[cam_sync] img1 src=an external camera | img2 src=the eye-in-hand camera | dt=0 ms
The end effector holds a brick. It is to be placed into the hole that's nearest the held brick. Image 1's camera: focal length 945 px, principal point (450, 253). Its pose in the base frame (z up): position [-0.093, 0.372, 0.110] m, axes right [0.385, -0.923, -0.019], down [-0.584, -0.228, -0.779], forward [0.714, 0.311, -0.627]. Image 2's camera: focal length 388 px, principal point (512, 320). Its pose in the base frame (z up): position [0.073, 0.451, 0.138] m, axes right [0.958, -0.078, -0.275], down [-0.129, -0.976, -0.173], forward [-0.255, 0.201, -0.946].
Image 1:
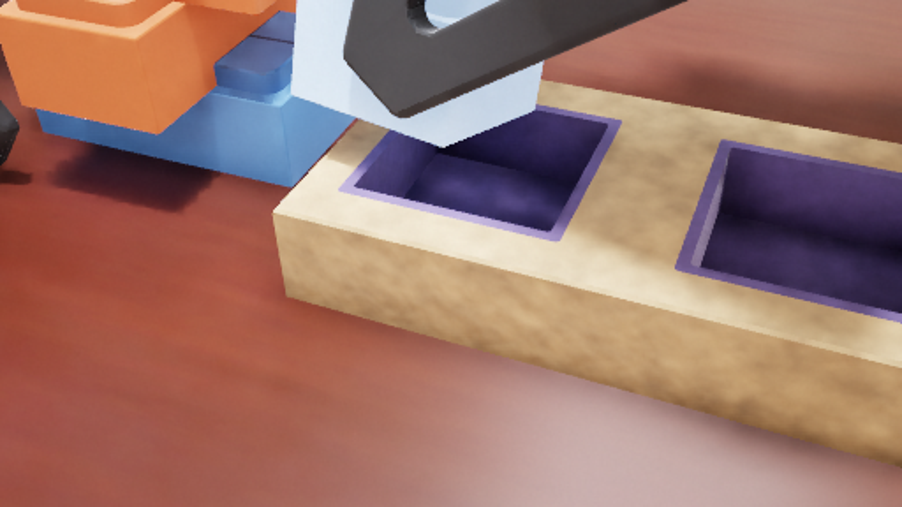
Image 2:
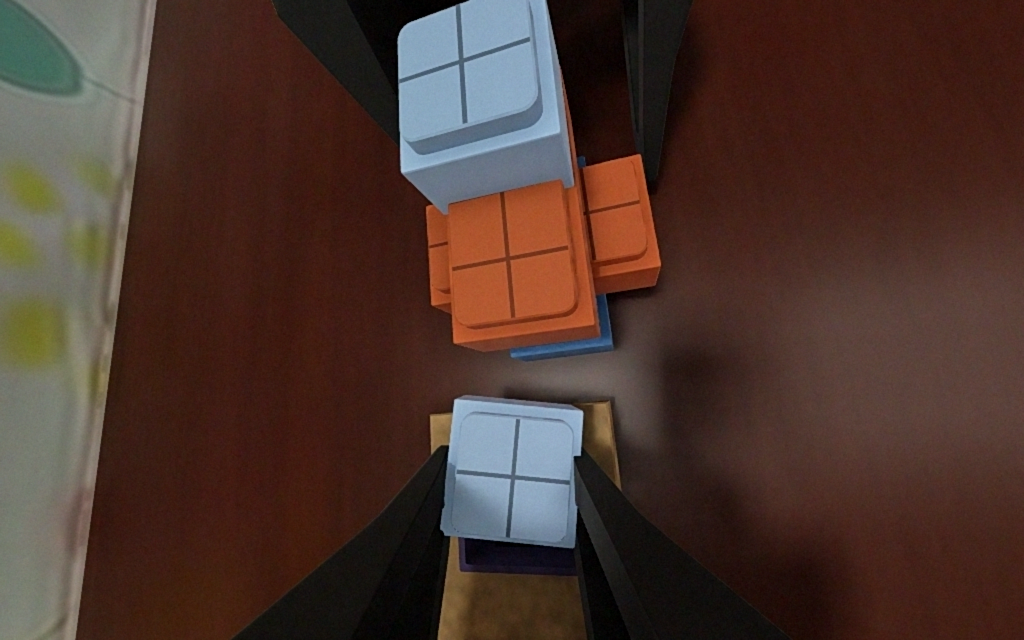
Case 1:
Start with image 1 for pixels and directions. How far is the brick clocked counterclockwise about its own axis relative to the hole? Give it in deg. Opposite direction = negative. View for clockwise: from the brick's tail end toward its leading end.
-10
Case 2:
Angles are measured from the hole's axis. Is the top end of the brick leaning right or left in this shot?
Right.
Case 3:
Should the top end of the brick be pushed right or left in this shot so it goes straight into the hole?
Left.
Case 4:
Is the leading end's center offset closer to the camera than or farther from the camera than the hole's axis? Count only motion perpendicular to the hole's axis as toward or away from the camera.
Farther
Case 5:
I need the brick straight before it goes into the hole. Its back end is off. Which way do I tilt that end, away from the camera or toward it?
Toward the camera.
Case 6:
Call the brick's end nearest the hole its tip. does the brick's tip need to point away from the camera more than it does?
yes
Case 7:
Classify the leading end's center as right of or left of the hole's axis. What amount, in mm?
Left, 12.1 mm
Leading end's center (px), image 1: (416, 102)
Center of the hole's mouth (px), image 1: (486, 154)
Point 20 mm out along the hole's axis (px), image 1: (487, 50)
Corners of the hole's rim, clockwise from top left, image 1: (435, 90), (609, 123), (550, 232), (352, 186)
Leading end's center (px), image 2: (513, 455)
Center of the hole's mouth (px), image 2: (517, 501)
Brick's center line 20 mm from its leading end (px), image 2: (512, 472)
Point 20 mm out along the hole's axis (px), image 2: (496, 523)
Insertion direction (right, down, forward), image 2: [0.27, 0.17, 0.95]
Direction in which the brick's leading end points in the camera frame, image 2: [0.01, 0.14, 0.99]
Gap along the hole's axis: 6.5 mm
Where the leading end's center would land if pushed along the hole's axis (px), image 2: (519, 452)
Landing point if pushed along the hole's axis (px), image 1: (418, 134)
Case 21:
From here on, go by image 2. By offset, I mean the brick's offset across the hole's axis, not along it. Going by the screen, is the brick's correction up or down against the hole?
The correction is down on the screen.
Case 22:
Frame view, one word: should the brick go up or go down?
down
